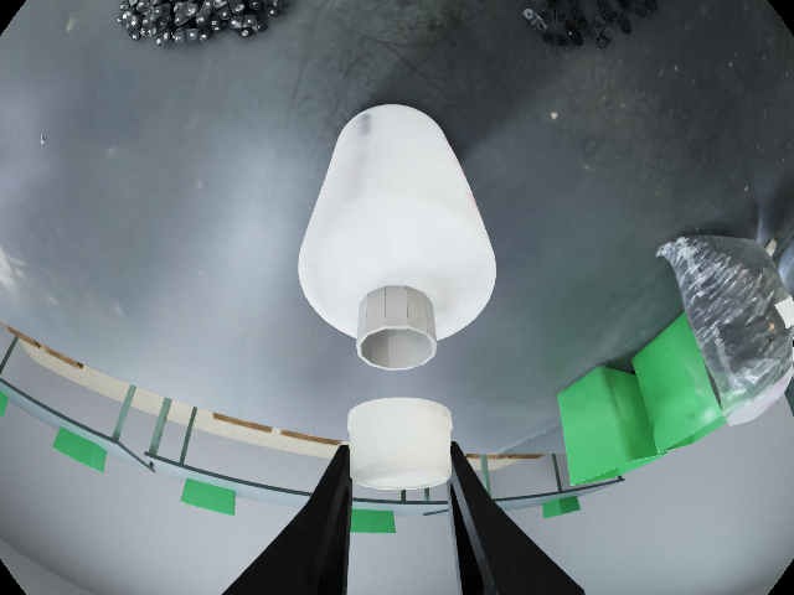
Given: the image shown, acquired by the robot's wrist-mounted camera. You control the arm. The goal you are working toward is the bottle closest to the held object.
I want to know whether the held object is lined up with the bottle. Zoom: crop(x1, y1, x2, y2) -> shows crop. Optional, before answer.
crop(300, 270, 550, 520)
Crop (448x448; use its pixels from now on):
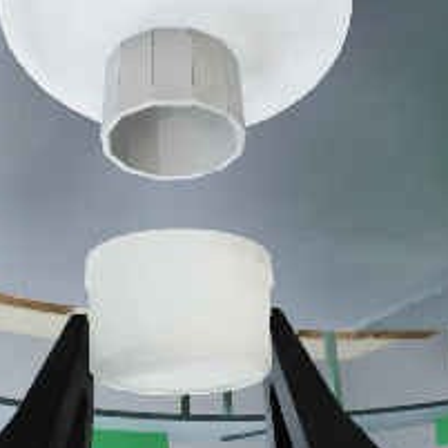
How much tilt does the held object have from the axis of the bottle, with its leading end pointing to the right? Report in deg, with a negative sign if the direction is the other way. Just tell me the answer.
-1
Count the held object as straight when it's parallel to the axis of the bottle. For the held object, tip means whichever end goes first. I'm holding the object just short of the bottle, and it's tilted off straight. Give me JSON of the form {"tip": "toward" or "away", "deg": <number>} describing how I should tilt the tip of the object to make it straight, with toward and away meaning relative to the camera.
{"tip": "toward", "deg": 2}
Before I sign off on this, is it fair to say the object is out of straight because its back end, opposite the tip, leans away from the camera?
No
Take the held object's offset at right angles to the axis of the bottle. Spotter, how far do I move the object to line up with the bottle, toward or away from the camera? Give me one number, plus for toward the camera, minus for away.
+12.8 mm
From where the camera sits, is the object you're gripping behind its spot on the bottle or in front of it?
Behind
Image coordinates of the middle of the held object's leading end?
(179, 265)
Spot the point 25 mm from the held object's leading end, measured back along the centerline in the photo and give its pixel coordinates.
(182, 375)
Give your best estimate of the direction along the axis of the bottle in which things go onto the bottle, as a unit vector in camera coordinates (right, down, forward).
[-0.01, -0.74, 0.68]
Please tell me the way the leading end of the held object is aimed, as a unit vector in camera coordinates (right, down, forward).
[-0.02, -0.71, 0.71]
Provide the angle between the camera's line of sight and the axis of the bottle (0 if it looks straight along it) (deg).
57°
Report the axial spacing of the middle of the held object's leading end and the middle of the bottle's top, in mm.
23.8 mm
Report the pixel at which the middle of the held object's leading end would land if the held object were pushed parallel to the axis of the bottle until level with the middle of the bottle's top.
(177, 172)
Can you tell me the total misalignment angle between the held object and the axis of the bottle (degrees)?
3°
